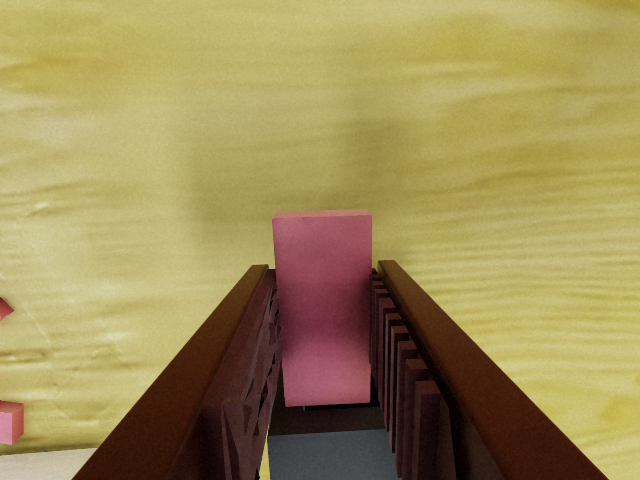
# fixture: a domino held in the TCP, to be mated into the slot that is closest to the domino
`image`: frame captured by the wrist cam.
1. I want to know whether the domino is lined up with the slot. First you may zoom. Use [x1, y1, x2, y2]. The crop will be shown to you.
[190, 150, 500, 460]
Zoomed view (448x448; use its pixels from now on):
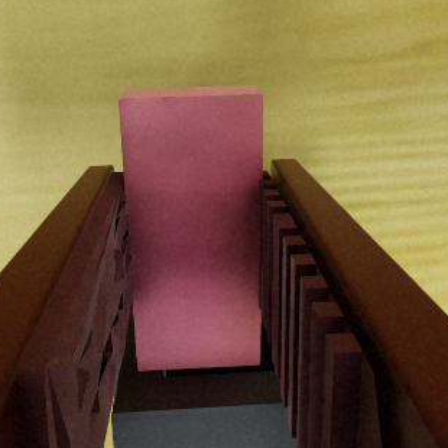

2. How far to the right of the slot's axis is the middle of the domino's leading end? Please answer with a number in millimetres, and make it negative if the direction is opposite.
-6.2

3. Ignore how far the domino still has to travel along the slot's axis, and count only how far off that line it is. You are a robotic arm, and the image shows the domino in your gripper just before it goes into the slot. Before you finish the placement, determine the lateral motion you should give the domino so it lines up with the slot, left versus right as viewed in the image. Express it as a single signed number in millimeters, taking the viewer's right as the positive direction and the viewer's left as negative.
+6.2 mm

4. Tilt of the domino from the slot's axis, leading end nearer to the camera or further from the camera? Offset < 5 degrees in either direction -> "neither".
neither

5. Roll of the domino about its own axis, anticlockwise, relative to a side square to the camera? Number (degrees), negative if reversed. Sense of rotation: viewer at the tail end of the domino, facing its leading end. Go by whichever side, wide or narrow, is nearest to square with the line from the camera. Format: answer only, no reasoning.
+2

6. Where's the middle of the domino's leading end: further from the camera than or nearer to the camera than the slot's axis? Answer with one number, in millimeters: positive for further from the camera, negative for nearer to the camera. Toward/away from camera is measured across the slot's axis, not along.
-2.1

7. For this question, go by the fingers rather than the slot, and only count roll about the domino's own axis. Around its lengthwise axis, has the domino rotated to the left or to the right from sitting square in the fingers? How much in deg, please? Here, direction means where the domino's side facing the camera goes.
Right, 2 degrees

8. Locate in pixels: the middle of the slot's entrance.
[234, 347]

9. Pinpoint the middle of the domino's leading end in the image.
[198, 352]

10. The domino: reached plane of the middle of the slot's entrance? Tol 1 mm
Yes

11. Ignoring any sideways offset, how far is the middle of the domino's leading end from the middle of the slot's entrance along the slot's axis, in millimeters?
0.6 mm

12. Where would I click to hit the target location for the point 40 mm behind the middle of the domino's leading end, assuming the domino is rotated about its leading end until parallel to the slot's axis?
[191, 124]

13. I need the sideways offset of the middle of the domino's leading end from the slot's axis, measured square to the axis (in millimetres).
6.6 mm
